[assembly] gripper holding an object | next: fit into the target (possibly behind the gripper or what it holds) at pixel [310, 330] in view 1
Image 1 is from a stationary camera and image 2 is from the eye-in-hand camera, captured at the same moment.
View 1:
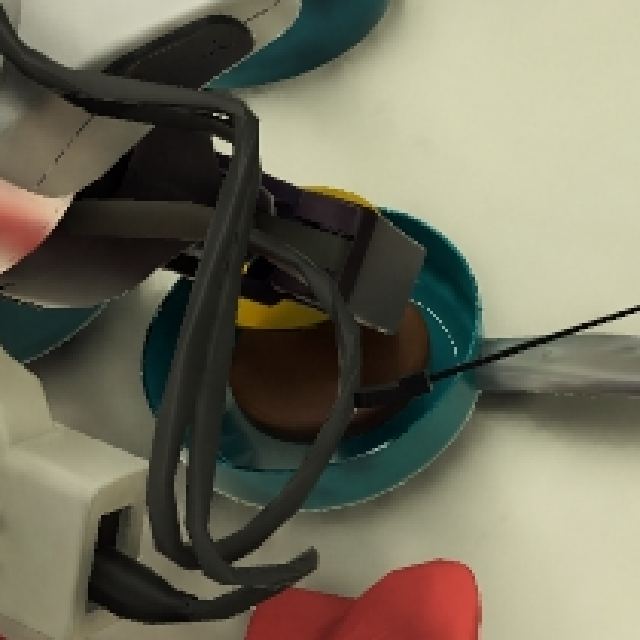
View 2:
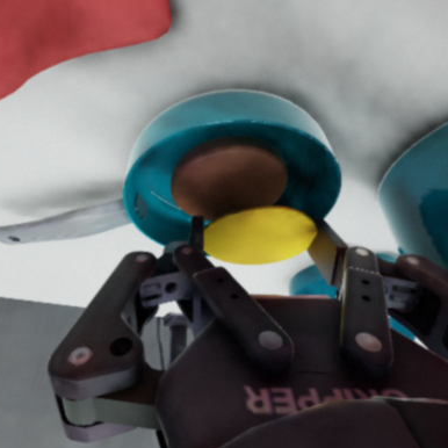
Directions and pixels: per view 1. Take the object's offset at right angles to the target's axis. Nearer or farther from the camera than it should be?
farther

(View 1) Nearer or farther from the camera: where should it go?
nearer

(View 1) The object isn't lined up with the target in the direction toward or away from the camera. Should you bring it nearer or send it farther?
Nearer

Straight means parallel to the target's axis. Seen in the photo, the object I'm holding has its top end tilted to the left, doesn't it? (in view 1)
No
